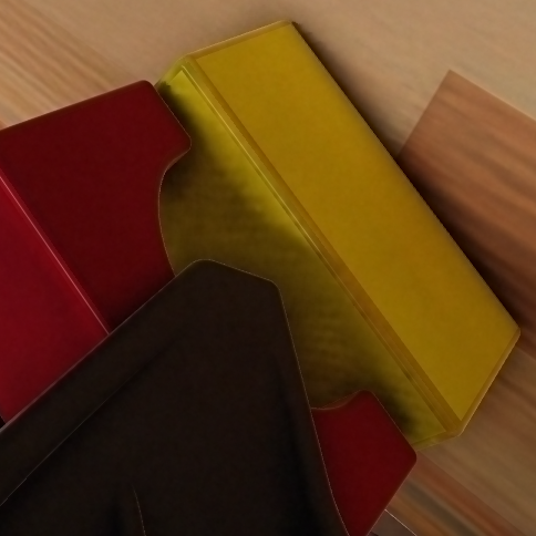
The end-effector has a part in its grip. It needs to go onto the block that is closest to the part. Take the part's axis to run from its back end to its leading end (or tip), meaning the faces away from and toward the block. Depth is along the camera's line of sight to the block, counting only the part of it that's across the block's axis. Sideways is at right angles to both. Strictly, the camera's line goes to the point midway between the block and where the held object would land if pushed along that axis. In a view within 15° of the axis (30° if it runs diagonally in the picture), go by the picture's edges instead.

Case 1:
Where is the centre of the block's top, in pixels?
(250, 287)

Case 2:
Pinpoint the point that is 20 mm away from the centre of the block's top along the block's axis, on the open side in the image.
(164, 356)

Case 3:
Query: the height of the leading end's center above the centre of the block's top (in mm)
1.6 mm

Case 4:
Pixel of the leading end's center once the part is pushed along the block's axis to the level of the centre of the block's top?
(223, 300)

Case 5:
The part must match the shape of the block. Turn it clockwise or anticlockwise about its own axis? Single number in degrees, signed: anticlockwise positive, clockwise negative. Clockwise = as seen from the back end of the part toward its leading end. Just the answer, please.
0

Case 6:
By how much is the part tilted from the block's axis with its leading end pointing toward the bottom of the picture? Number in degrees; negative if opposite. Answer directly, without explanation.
1

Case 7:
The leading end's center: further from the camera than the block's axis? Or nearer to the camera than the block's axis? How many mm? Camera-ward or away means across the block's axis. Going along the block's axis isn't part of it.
Further, 5.6 mm

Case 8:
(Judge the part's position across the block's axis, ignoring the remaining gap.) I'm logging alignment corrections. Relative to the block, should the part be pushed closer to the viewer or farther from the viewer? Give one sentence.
It should be pushed closer to the viewer.
